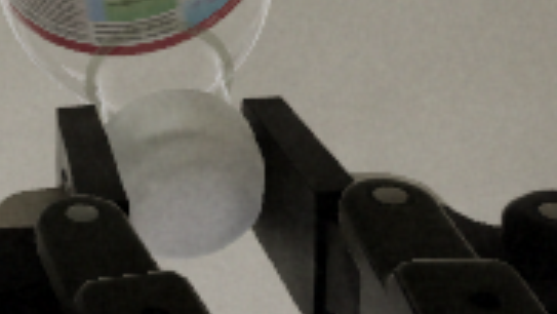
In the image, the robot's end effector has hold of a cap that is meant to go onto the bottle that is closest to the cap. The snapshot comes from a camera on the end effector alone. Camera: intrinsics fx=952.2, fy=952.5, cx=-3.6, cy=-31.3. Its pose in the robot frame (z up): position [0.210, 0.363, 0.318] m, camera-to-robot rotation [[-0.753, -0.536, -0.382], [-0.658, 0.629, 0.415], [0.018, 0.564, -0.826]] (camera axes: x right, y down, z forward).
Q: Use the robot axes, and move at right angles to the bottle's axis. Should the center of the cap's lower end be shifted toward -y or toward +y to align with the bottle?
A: -y

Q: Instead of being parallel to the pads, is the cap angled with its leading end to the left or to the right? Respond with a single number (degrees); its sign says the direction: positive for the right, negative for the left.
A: 0

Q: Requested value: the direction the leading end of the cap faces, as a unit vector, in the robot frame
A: [-0.08, 0.12, -0.99]

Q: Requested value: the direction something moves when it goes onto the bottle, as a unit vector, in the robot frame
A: [0.00, 0.00, -1.00]

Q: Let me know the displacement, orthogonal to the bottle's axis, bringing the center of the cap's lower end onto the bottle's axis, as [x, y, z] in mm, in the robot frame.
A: [1.2, -1.9, 0.0]

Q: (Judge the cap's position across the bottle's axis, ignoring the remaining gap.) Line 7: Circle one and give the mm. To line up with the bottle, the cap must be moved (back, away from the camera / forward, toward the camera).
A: Forward, toward the camera, 2.0 mm

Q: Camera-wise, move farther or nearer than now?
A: Nearer

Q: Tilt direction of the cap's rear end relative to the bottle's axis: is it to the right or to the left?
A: right

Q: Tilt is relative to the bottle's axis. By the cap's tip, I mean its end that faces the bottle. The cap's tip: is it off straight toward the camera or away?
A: Away, by 8°.
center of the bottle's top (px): [167, 118]
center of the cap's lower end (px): [171, 156]
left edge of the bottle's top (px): [105, 131]
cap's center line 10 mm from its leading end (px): [184, 193]
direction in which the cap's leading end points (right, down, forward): [-0.04, -0.44, 0.90]
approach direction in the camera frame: [-0.02, -0.56, 0.83]
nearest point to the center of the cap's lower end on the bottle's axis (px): [174, 146]
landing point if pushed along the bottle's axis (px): [164, 127]
